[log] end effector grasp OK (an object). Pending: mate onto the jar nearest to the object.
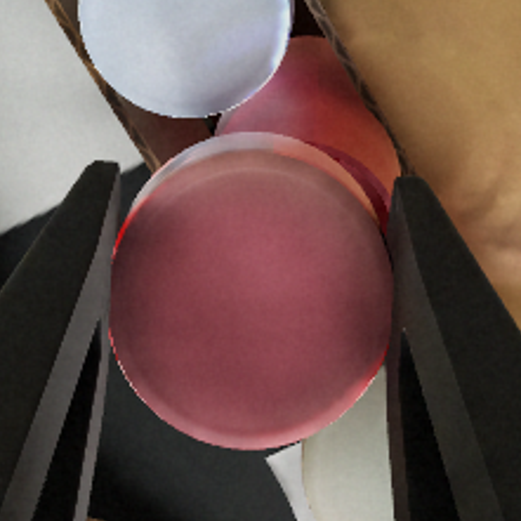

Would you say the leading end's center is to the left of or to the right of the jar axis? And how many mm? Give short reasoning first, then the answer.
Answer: Leading end at [251, 270], jar at [296, 245]
Gap along the axis ≈ 6.6 mm
Pushed straight on, it lands at [256, 243]
Its miss has a component of 40.6 px to the left
Scale that way ≈ 8.58 px/mm
Offset = 40.6 / 8.58 = 4.7 mm
Final answer: 4.7 mm left

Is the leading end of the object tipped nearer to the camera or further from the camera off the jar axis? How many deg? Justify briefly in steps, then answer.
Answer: If it were straight, the object would be seen about 27° from end-on
It's seen about 18° from end-on
Its rear end leans 27 - 18 = 9° nearer to the camera, so its leading end points further from the camera
Final answer: 9 deg further

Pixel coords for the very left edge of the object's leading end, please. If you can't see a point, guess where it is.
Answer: [115, 253]

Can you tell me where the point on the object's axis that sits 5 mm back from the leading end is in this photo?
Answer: [251, 286]

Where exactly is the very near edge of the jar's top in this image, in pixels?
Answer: [310, 140]

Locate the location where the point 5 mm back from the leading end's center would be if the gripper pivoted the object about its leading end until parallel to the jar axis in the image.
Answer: [247, 293]

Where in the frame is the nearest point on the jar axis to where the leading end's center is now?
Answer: [294, 272]
